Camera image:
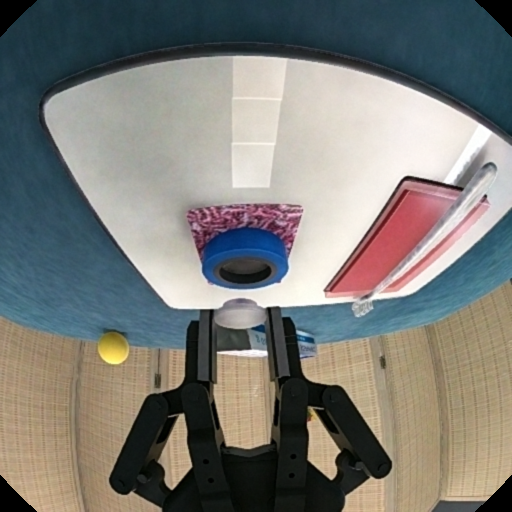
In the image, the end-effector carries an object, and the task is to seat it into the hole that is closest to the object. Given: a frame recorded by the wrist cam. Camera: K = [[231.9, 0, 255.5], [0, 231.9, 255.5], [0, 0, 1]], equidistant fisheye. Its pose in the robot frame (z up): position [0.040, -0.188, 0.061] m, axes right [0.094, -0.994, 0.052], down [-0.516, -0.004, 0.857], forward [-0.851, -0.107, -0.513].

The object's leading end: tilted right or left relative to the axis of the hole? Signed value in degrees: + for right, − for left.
-1
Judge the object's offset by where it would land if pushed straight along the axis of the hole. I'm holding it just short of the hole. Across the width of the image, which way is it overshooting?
To the left.
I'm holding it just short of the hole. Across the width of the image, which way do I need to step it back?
To the right.
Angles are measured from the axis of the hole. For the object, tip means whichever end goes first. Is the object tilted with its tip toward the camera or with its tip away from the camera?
It's tilted 6° with its tip away from the camera.
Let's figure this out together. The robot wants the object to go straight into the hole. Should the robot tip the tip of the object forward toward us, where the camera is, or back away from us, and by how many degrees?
Forward toward us, 6 degrees.
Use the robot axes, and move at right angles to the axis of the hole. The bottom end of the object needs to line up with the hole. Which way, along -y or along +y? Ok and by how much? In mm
3.4 mm -y
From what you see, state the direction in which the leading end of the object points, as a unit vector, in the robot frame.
[-0.10, 0.01, -0.99]
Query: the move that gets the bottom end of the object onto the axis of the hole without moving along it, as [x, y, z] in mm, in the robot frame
[3.2, -3.4, 0.0]
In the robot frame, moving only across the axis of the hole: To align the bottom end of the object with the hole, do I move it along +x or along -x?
+x
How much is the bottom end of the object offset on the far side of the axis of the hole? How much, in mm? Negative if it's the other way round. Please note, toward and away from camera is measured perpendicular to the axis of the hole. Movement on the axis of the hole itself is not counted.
3.0
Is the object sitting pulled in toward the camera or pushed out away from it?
Pushed out away from the camera, 3.0 mm.
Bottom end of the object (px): (240, 305)
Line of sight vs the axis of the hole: 63°
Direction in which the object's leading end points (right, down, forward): [-0.07, -0.80, 0.60]
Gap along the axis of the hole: 18.8 mm
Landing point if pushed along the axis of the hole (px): (239, 275)
